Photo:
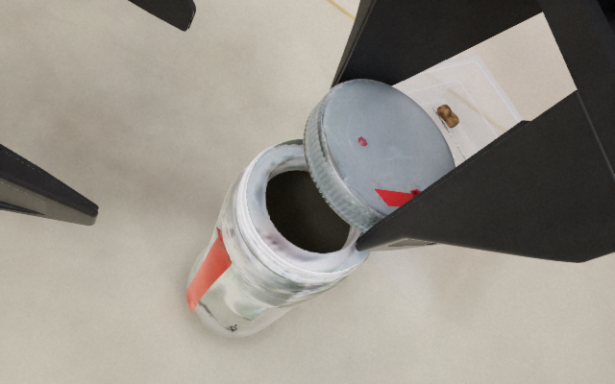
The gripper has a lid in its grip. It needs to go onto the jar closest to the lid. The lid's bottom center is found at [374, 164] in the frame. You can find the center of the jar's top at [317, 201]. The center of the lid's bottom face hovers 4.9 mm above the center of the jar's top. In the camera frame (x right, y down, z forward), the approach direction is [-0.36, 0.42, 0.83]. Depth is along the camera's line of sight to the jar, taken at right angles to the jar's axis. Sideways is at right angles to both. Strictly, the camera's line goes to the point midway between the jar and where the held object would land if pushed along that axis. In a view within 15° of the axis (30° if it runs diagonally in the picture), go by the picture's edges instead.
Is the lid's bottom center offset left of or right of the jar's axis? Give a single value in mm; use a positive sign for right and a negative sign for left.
4.4

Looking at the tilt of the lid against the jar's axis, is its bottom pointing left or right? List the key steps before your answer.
Bottom at [374, 164]
10 mm back along its center line: [393, 148]
If it were straight, that would be at [390, 148]
The difference has a component of 2.8 px right
At about 3.32 px/mm, that's 2.8 / 3.32 = 0.8 mm
Its top leans asin(0.8 / 10) = 5° that way, so its bottom points left
Final answer: left

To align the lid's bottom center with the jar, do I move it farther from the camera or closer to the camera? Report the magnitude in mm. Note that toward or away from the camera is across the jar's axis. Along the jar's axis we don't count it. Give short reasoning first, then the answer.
Bottom at [374, 164], jar at [317, 201]
Gap along the axis ≈ 4.9 mm
Pushed straight on, it lands at [367, 171]
Its miss has a component of 56.8 px farther from the camera
Scale that way ≈ 2.52 px/mm
Offset = 56.8 / 2.52 = 22.5 mm
Final answer: closer, 22.5 mm

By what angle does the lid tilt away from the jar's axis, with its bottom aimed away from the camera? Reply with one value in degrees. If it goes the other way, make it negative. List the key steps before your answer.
Bottom at [374, 164]
10 mm back along its center line: [393, 148]
If it were straight, that would be at [390, 148]
The difference has a component of 2.3 px farther from the camera
At about 2.39 px/mm, that's 2.3 / 2.39 = 1.0 mm
Its top leans asin(1.0 / 10) = 6° that way, so its bottom points closer to the camera
Final answer: -6
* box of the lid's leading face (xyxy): [301, 95, 437, 242]
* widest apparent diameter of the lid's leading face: 165 px
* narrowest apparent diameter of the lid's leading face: 112 px
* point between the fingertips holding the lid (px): [358, 162]
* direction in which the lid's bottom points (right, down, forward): [-0.47, 0.41, 0.78]
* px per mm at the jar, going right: 3.3
